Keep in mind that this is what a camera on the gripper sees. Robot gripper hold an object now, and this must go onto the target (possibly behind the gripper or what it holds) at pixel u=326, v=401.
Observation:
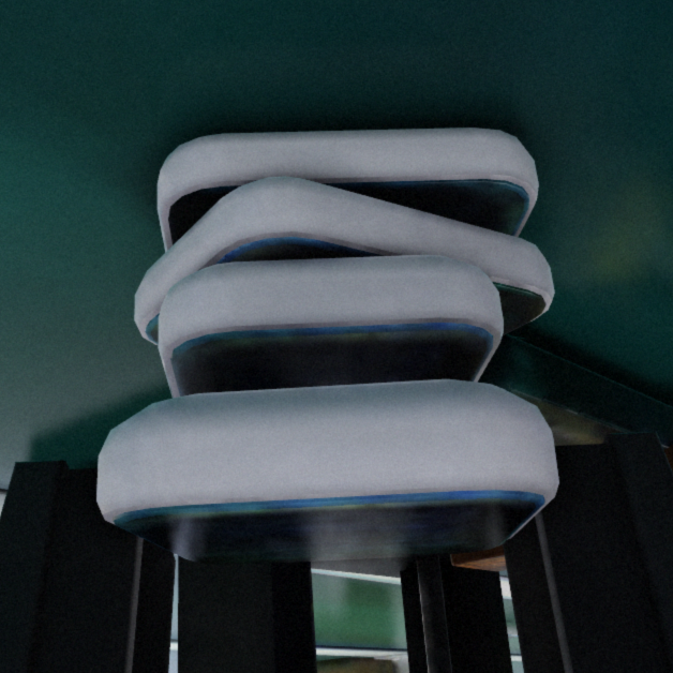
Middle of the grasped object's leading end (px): [331, 427]
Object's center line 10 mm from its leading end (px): [336, 531]
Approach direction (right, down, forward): [-0.06, -0.90, 0.43]
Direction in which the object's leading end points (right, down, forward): [-0.04, -0.93, 0.37]
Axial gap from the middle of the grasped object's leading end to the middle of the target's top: 9 mm
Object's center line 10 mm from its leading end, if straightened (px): [338, 529]
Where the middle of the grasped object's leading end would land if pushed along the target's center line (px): [325, 343]

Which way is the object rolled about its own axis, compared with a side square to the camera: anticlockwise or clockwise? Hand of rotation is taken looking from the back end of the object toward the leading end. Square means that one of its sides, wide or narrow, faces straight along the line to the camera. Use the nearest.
Anticlockwise

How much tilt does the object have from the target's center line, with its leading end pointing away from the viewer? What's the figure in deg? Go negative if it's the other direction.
-4

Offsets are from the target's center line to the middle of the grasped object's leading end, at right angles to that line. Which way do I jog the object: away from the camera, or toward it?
away

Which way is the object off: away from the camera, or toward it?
toward

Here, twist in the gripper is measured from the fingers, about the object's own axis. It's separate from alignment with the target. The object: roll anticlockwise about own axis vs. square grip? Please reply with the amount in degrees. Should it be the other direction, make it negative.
3

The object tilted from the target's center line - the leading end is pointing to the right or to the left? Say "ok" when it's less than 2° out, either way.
ok

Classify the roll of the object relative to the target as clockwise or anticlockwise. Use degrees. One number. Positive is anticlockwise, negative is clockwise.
6
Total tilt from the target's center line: 4°
